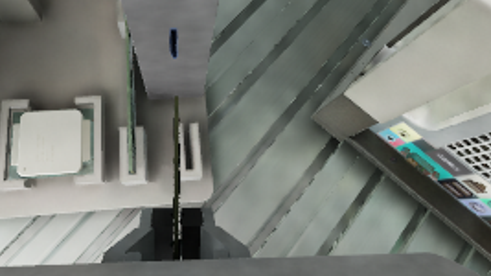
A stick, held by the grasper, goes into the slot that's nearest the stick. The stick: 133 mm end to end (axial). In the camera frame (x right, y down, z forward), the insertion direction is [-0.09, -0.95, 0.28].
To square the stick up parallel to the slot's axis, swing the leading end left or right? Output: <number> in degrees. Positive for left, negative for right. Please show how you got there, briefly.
Leading end at [177, 106]
50 mm back along its center line: [176, 214]
If it were straight, that would be at [184, 213]
The difference has a component of 8.0 px left
At about 2.26 px/mm, that's 8.0 / 2.26 = 3.5 mm
Its tail end leans asin(3.5 / 50) = 4° that way, so its leading end points right
Answer: 4

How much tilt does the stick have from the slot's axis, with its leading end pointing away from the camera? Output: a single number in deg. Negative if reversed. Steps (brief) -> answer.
If it were straight, the stick would be seen about 73° from end-on
It's seen about 74° from end-on
Its tail end leans 74 - 73 = 1° away from the camera, so its leading end points towards the camera
Answer: -1
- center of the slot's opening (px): [173, 44]
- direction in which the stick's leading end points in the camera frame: [-0.02, -0.96, 0.28]
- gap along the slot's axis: 33.2 mm
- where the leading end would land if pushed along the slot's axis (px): [172, 43]
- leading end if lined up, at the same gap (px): [178, 106]
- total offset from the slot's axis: 1.7 mm
